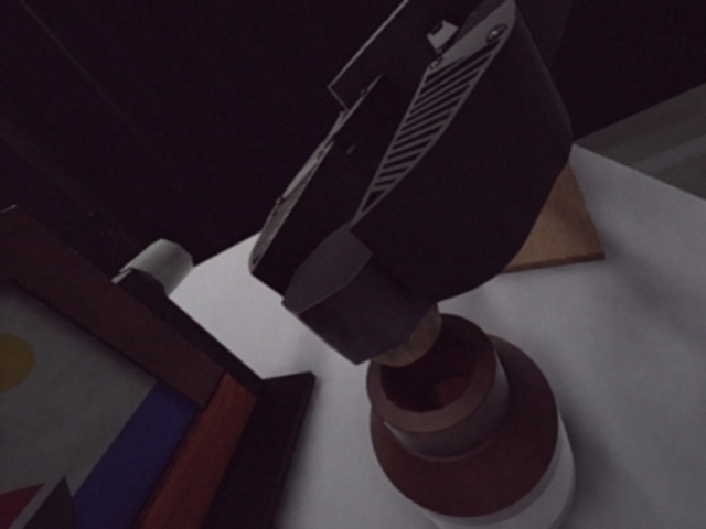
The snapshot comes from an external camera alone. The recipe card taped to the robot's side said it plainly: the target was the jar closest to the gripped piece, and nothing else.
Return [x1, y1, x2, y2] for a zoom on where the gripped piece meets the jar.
[220, 130, 530, 440]
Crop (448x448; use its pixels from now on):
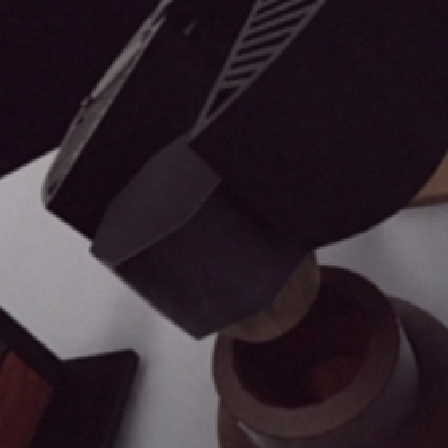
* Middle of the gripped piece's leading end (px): (272, 294)
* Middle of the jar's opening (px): (296, 338)
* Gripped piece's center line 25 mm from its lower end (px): (182, 199)
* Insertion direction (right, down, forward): [0.48, 0.73, 0.48]
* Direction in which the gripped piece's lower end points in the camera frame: [0.63, 0.68, 0.38]
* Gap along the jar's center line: 7.5 mm
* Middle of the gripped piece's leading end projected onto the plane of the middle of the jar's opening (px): (288, 319)
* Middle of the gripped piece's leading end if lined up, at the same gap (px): (279, 312)

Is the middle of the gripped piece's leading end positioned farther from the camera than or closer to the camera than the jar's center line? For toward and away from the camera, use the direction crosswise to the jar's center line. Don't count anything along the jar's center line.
Farther

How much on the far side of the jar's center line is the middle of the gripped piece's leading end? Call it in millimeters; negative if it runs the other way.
4.4

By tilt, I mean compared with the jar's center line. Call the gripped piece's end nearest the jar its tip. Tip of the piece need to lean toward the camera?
No
